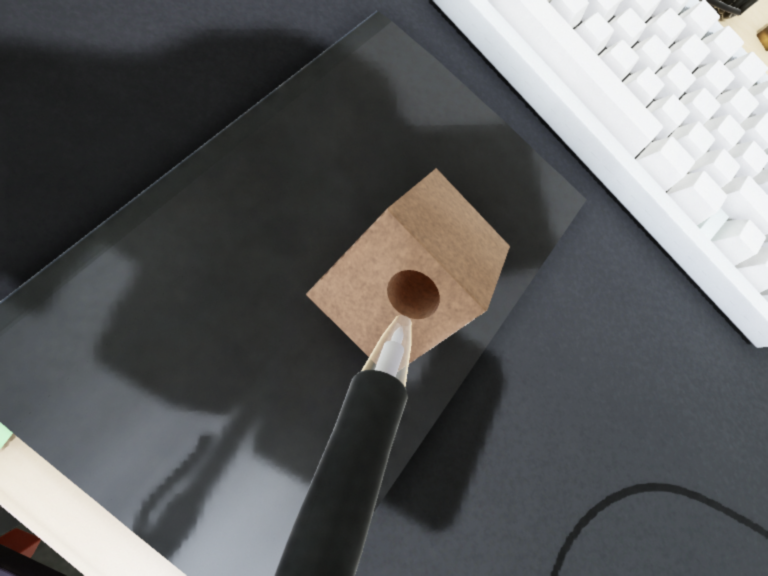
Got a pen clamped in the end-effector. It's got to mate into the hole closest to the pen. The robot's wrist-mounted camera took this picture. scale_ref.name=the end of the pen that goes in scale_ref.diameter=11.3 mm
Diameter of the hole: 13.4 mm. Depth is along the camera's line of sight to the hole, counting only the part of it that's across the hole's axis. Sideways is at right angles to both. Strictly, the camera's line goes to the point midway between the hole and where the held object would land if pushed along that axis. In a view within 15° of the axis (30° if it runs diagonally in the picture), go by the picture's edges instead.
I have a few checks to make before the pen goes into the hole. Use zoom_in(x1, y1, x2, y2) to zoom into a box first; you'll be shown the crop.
zoom_in(270, 240, 510, 480)
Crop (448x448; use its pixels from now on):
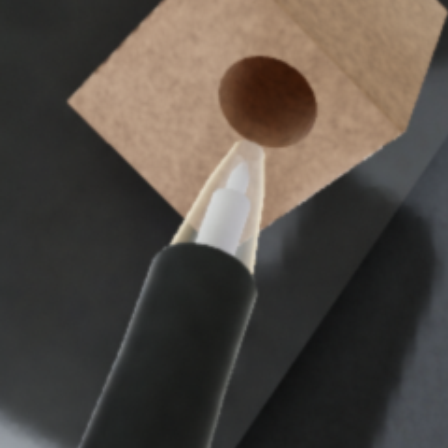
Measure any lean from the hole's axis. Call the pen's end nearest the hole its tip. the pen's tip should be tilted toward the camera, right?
no
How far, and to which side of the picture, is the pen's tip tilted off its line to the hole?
11° to the left
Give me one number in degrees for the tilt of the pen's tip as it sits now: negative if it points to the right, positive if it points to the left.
+11°
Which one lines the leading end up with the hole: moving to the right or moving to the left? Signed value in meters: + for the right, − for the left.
-0.0014
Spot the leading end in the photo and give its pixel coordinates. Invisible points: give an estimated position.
x=249, y=150
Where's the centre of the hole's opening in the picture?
x=266, y=103
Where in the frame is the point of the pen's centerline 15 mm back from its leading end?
x=212, y=255
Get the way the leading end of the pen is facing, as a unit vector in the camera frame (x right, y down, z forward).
[0.29, -0.70, 0.66]
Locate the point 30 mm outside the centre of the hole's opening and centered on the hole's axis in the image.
x=172, y=241
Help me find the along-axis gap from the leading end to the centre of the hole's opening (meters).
0.0113
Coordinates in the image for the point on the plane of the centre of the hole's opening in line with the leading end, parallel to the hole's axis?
x=278, y=106
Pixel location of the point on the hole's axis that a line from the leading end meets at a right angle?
x=236, y=146
